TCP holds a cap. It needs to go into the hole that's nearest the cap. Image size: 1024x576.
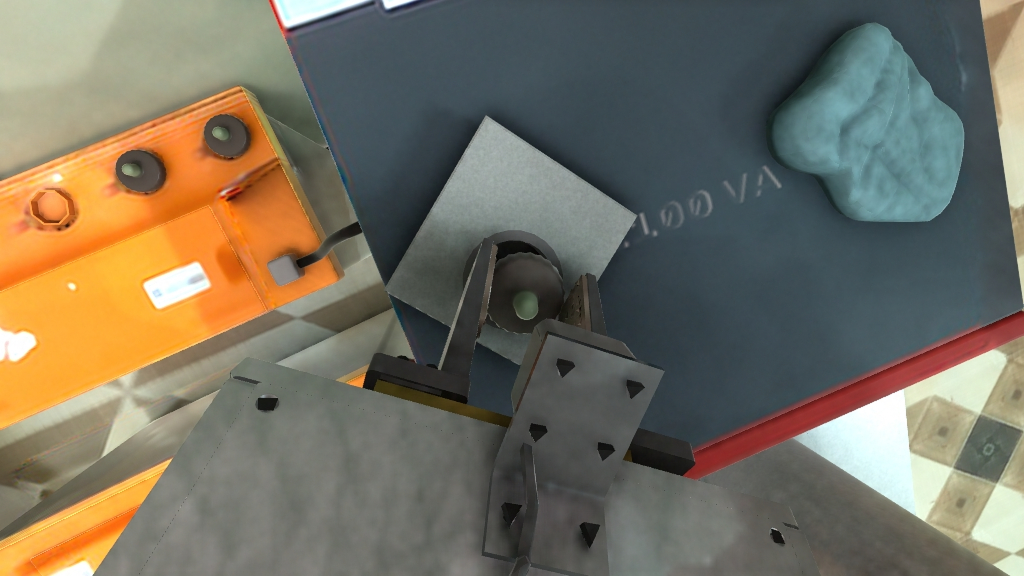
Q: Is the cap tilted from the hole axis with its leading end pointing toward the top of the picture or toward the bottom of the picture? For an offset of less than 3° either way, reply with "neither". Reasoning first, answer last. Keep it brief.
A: Leading end at (522,290)
20 mm back along its center line: (526,307)
If it were straight, that would be at (531,298)
The difference has a component of 9.4 px toward the bottom of the picture
At about 2.44 px/mm, that's 9.4 / 2.44 = 3.9 mm
Its back end leans asin(3.9 / 20) = 11° that way, so its leading end points toward the top of the picture
Answer: Up
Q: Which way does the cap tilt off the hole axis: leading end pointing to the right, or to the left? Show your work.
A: Leading end at (522,290)
20 mm back along its center line: (526,307)
If it were straight, that would be at (531,298)
The difference has a component of 4.3 px to the left
At about 2.45 px/mm, that's 4.3 / 2.45 = 1.8 mm
Its back end leans asin(1.8 / 20) = 5° that way, so its leading end points to the right
Answer: Right
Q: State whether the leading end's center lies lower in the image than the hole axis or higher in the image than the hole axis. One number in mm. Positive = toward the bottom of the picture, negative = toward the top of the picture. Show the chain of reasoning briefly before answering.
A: Leading end at (522,290), hole at (513,281)
Gap along the axis ≈ 4.7 mm
Pushed straight in, it lands at (521,288)
Its miss has a component of 7.8 px toward the bottom of the picture
Scale that way ≈ 2.19 px/mm
Offset = 7.8 / 2.19 = 3.6 mm
Answer: 3.6
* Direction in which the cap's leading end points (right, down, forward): [-0.05, -0.34, 0.94]
